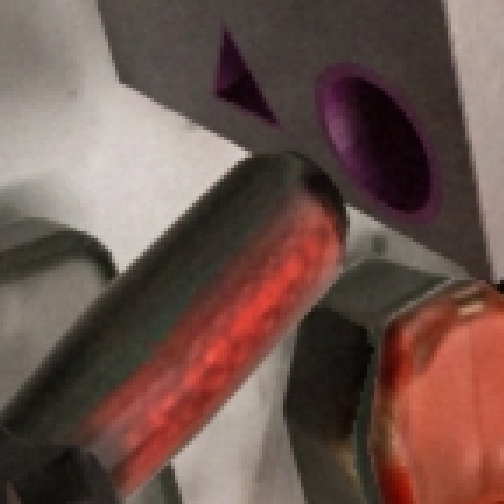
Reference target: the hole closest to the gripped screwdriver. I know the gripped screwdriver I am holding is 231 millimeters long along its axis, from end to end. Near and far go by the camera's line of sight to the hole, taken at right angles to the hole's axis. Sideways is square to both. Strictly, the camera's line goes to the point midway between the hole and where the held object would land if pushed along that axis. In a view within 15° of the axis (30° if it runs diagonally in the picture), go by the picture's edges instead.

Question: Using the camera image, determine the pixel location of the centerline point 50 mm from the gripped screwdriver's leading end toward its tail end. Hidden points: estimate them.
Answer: x=141, y=381
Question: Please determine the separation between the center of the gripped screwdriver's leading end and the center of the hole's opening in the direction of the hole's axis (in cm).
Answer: 2.2 cm
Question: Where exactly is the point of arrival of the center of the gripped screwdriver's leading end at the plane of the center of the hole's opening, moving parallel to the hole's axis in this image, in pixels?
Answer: x=381, y=138
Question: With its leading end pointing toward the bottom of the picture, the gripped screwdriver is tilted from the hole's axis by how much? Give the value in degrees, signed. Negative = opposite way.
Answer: -10.1
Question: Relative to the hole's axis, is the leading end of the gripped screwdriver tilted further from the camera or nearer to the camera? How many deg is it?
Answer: further, 2.3 deg
